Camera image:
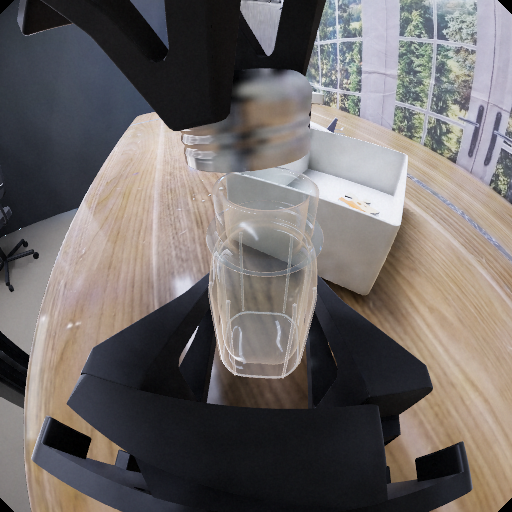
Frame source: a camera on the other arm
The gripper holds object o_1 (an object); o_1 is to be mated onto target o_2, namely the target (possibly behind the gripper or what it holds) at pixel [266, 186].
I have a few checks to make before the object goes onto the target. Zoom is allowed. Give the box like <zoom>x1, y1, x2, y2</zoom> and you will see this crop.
<zoom>130, 0, 400, 270</zoom>
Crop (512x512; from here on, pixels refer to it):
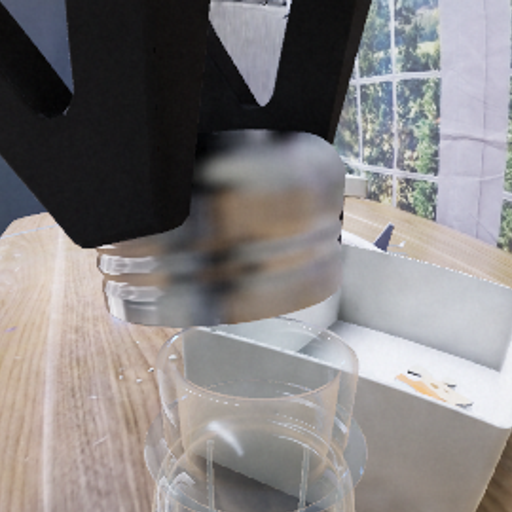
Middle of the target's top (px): x=258, y=352
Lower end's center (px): x=223, y=281
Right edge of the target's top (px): x=358, y=355
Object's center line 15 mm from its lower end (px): x=211, y=178
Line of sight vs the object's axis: 73 degrees
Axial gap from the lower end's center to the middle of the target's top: 10.4 mm
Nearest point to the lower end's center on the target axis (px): x=259, y=286
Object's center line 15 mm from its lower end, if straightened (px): x=221, y=177
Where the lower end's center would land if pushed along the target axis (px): x=224, y=346

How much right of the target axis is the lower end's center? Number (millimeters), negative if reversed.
-5.0

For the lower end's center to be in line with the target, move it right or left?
Right

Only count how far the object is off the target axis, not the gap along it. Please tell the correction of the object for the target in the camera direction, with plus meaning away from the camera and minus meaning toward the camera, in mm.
-2.3 mm

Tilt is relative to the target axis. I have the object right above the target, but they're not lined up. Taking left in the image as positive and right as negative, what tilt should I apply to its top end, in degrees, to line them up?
-5°

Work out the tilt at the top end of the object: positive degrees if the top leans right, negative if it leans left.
-5°

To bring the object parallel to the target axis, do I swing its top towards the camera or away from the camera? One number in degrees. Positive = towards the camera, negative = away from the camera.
1
